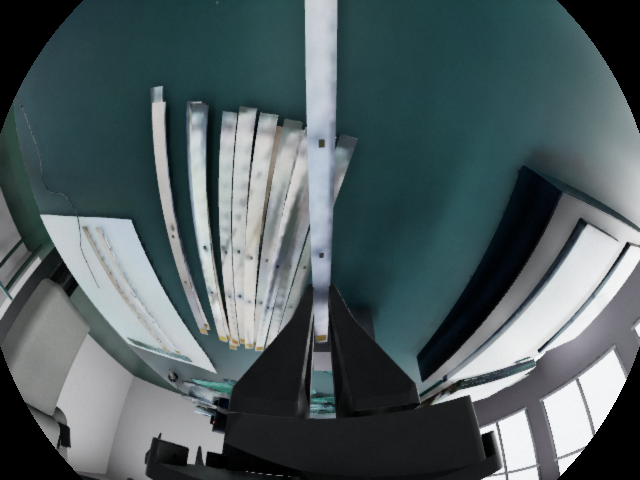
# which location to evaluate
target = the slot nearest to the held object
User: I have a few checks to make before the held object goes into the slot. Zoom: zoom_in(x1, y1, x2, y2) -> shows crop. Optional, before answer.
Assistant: zoom_in(270, 280, 370, 380)
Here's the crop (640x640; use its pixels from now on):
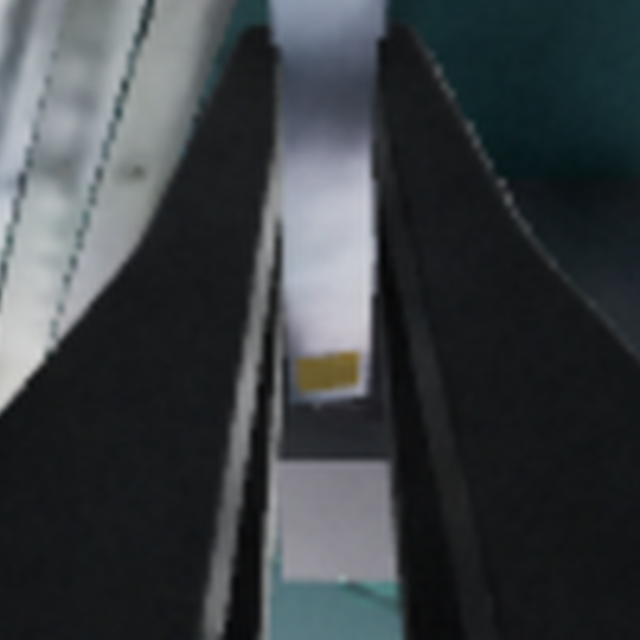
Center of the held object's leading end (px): (327, 395)
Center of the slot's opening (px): (359, 411)
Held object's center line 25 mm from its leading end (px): (328, 299)
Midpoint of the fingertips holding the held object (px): (327, 70)
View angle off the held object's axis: 24 degrees
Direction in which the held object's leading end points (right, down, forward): [0.00, 0.76, 0.65]
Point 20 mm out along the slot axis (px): (362, 330)
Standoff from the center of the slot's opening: 4 mm
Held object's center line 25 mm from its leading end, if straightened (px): (327, 287)
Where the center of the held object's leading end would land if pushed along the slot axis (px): (327, 409)
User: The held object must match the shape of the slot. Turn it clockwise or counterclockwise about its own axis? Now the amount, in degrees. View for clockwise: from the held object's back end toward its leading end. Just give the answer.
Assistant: 9 degrees clockwise
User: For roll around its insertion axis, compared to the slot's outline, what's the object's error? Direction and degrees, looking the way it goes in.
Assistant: Counterclockwise 9°
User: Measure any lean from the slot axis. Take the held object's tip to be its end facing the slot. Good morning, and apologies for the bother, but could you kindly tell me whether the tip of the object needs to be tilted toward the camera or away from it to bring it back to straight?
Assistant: Toward
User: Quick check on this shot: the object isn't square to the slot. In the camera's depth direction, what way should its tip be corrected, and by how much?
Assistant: Toward the camera, 3°
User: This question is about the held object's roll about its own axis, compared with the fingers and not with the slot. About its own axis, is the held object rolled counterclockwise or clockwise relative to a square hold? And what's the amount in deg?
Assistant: 7 degrees counterclockwise
